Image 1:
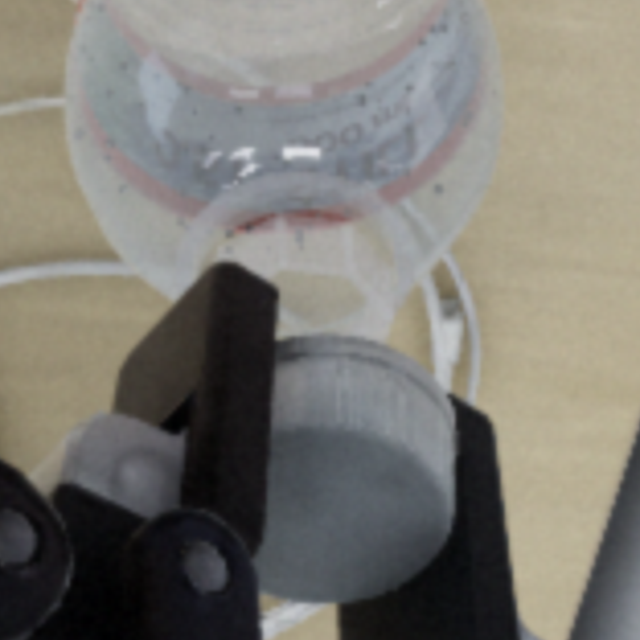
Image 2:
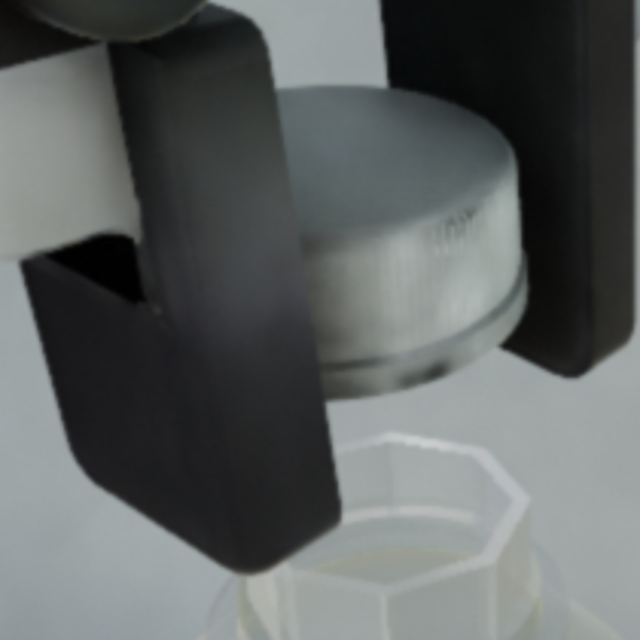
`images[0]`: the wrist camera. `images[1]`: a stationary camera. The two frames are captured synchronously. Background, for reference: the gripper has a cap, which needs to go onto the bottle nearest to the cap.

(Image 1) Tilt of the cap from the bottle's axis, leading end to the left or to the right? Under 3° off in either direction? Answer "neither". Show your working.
Leading end at (325, 429)
10 mm back along its center line: (322, 503)
If it were straight, that would be at (330, 504)
The difference has a component of 8.1 px to the left
At about 9.61 px/mm, that's 8.1 / 9.61 = 0.8 mm
Its back end leans asin(0.8 / 10) = 5° that way, so its leading end points to the right
Answer: right
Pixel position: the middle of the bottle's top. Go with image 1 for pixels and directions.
(299, 332)
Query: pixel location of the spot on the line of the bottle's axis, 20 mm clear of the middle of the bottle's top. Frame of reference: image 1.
(306, 464)
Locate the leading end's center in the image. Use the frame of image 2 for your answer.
(340, 296)
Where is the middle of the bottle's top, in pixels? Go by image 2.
(388, 507)
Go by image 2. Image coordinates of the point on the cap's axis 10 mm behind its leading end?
(328, 179)
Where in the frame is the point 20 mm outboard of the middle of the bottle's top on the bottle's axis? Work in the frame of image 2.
(376, 290)
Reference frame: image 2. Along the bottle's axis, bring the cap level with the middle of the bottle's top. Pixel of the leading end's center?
(354, 490)
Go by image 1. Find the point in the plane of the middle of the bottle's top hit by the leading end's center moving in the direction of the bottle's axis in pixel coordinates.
(317, 312)
